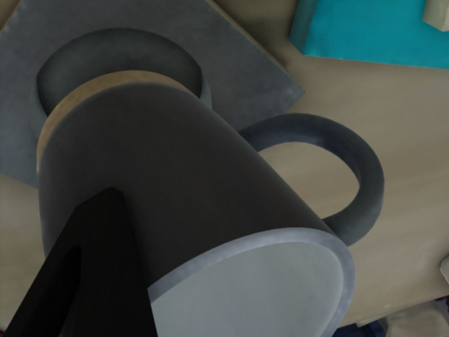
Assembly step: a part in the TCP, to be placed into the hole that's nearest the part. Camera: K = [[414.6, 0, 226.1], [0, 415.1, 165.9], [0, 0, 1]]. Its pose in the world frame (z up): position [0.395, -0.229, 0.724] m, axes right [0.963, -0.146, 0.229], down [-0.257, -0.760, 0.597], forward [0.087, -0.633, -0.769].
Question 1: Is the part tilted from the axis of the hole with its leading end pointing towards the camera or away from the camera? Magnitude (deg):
away, 2°
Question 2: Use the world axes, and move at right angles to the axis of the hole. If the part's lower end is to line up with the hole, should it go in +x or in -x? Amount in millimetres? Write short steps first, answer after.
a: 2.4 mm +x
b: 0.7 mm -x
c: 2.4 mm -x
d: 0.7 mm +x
Move right ≈ 0.1 mm, along [0.97, -0.22, 0.00]
Move away from the camera ≈ -10.5 mm, along [-0.22, -0.97, 0.00]
x: 0.1 × 0.97 + -10.5 × -0.22 = 2.4 mm
So: a
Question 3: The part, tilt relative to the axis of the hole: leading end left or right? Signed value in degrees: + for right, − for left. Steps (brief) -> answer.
Leading end at (128, 150)
50 mm back along its center line: (163, 222)
If it were straight, that would be at (134, 231)
The difference has a component of 29.1 px right
At about 2.92 px/mm, that's 29.1 / 2.92 = 10.0 mm
Its rear end leans asin(10.0 / 50) = 12° that way, so its leading end points left
So: -12
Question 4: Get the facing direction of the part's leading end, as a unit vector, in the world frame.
[-0.20, 0.01, -0.98]
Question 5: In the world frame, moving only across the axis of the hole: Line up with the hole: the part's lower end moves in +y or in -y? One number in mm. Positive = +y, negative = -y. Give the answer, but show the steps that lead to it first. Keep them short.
Move right ≈ 0.1 mm, along [0.97, -0.22, 0.00]
Move away from the camera ≈ -10.5 mm, along [-0.22, -0.97, 0.00]
y: 0.1 × -0.22 + -10.5 × -0.97 = 10.2 mm
So: 10.2
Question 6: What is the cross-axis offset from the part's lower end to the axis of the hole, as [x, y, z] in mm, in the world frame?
[2.4, 10.2, 0.0]
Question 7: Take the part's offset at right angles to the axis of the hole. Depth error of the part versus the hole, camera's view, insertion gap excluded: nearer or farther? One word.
farther
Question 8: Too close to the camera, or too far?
Too far.
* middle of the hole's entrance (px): (125, 116)
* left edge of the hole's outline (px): (29, 120)
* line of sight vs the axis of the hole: 30°
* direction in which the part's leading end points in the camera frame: [-0.42, -0.54, 0.73]
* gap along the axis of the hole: 11.6 mm
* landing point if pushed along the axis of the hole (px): (126, 135)
